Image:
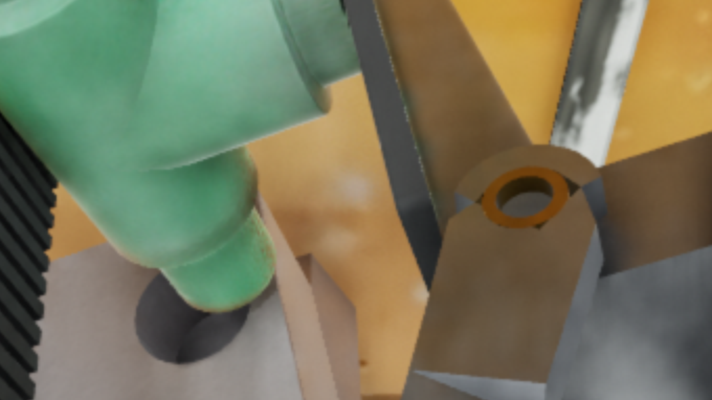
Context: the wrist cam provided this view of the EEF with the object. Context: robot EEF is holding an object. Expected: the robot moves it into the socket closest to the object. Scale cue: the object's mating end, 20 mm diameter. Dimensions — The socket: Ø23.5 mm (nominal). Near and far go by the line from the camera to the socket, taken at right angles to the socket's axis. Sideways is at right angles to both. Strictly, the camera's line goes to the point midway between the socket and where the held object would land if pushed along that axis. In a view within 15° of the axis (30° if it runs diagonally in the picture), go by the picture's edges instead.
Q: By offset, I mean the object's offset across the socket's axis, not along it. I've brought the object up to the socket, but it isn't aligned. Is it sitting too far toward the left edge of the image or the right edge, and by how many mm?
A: The right edge, 10 mm
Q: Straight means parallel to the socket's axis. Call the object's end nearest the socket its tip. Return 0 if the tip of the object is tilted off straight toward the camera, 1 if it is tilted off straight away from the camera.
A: 1
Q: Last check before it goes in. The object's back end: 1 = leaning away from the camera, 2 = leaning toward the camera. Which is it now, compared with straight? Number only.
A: 2
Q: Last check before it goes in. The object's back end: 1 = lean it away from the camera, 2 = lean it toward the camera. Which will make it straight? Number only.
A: 1
